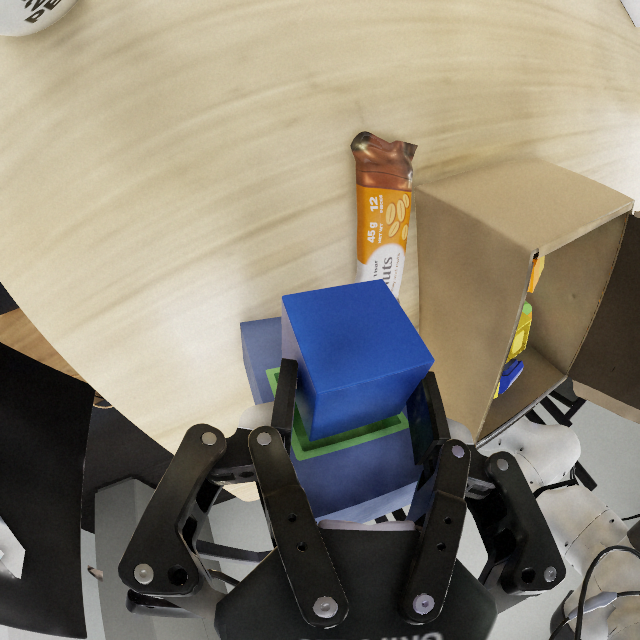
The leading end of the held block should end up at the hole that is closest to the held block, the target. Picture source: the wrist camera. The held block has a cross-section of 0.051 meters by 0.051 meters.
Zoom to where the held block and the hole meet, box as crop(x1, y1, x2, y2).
crop(220, 250, 460, 490)
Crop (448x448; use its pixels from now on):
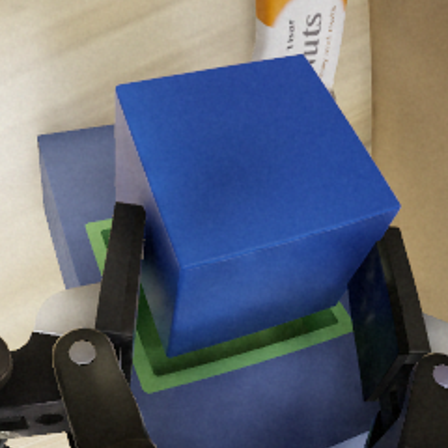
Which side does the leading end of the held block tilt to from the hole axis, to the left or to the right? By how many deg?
3° left
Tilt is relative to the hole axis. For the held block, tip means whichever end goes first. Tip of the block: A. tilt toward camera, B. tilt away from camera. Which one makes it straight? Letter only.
A
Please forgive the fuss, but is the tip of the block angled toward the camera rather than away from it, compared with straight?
No
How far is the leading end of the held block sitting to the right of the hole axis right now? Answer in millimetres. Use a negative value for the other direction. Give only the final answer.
2
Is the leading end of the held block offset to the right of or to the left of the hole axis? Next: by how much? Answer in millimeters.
2 mm right
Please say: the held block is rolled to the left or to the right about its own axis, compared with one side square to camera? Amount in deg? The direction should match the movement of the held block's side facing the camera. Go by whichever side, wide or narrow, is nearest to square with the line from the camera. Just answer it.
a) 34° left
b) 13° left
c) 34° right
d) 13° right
c
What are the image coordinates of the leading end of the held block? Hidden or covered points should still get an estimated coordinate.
(223, 255)
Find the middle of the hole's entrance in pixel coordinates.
(214, 276)
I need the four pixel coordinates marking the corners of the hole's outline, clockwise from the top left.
(99, 230), (258, 199), (339, 322), (155, 377)
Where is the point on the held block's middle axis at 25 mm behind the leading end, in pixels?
(236, 207)
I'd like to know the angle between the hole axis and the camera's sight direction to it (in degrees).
41
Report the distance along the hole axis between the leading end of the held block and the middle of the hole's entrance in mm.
10 mm
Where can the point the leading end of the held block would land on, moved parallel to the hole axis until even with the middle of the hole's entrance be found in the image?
(219, 277)
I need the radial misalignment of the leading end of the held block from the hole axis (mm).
2
